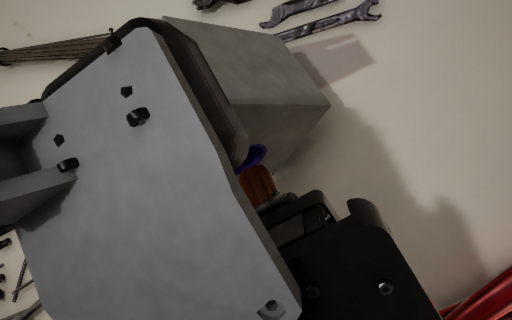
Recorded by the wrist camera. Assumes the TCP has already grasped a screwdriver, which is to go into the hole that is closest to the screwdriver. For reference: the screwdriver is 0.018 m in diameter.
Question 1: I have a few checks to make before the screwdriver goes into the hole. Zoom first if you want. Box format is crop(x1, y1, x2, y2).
crop(190, 120, 290, 220)
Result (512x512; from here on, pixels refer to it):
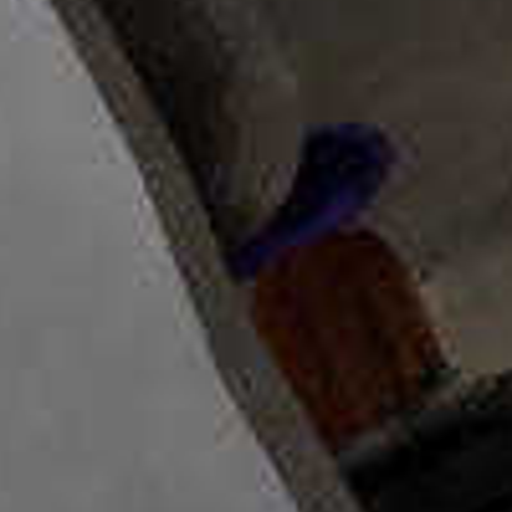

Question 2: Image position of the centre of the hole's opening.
(275, 208)

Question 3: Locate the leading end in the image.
(318, 267)

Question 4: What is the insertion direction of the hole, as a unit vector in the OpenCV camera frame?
[-0.47, -0.77, 0.42]

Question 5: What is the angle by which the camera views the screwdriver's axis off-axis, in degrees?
67°

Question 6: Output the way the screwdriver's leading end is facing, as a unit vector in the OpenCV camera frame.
[-0.36, -0.83, 0.42]

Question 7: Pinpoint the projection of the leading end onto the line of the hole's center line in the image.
(303, 256)

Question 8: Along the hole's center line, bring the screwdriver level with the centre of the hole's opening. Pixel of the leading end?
(291, 220)

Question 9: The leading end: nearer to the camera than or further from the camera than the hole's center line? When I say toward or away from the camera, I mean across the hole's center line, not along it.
Further

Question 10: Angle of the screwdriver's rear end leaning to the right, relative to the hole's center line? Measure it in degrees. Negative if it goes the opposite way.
-7

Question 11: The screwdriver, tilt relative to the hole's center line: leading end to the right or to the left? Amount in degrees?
Right, 7°

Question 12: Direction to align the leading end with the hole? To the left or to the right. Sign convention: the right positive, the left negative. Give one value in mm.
-0.8
